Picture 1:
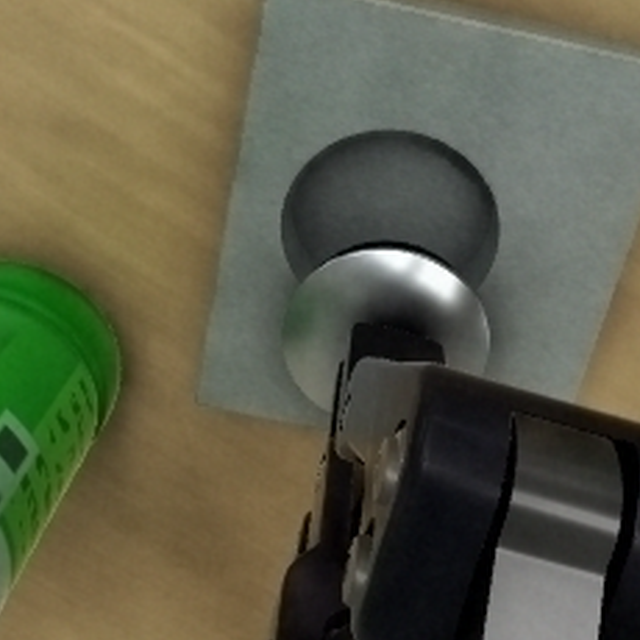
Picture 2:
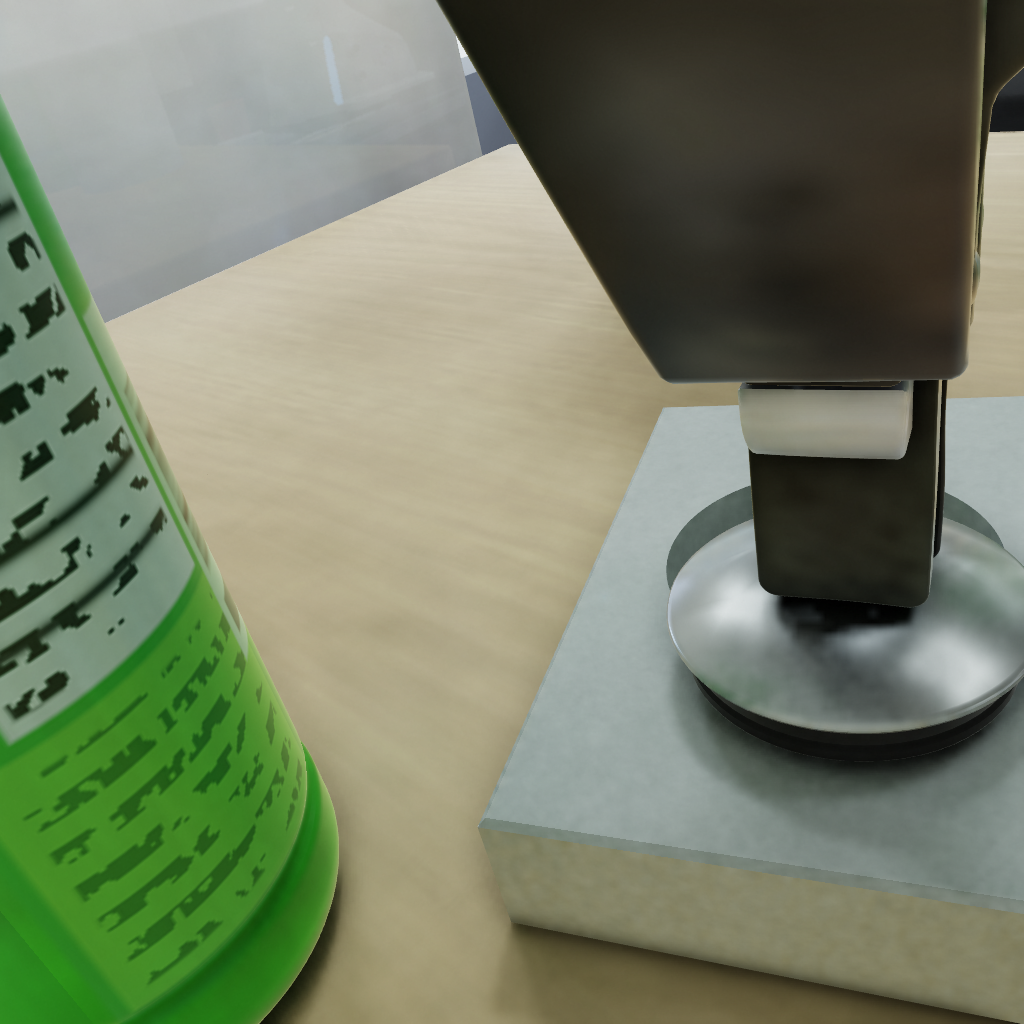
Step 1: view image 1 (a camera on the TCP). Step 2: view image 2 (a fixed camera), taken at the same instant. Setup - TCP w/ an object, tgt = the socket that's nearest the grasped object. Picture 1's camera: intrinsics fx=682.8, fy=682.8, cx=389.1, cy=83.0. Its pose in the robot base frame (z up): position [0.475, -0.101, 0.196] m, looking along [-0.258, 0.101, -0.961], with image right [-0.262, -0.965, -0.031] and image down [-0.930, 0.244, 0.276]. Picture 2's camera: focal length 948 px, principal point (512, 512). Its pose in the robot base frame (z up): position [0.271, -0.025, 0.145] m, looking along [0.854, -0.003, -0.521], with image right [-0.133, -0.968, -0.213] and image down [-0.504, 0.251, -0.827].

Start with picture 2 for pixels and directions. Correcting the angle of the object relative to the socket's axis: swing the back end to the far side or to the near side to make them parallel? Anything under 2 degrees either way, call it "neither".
neither
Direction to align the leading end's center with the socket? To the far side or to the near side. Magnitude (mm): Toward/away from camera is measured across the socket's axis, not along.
24.1 mm to the far side
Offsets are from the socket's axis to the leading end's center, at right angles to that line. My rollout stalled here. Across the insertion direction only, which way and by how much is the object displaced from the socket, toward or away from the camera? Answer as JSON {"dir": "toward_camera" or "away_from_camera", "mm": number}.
{"dir": "toward_camera", "mm": 24.1}
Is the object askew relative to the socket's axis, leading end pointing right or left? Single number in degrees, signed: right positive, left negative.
-1
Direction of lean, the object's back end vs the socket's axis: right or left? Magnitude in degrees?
1 degree right
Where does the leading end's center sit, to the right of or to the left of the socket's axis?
Right
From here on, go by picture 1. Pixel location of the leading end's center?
(386, 320)
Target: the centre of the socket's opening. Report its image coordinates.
(389, 232)
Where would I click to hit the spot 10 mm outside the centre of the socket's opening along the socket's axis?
(388, 253)
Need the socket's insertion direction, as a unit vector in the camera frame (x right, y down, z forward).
[0.03, -0.28, 0.96]
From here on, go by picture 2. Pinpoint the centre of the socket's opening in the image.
(827, 555)
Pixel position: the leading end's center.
(845, 644)
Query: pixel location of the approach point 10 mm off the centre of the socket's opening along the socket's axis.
(824, 506)
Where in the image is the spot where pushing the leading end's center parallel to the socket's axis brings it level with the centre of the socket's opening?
(845, 652)
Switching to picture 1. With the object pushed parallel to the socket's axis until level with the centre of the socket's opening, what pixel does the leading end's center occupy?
(386, 317)
